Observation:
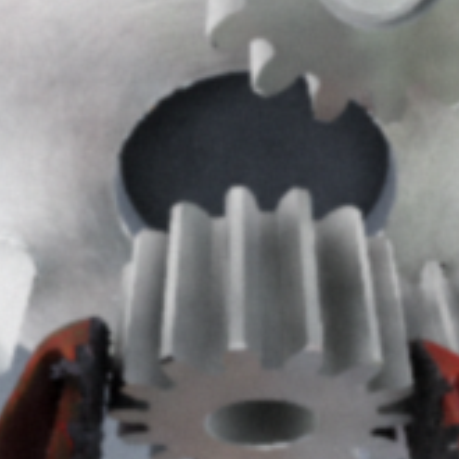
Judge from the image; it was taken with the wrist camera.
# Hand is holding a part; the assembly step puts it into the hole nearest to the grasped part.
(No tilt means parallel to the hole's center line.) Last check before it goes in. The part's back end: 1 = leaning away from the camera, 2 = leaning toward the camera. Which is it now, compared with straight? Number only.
1
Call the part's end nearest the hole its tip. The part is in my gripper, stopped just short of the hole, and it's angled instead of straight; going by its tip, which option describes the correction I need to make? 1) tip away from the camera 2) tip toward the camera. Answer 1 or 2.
1
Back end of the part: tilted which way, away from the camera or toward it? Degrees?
Away from the camera, 7°
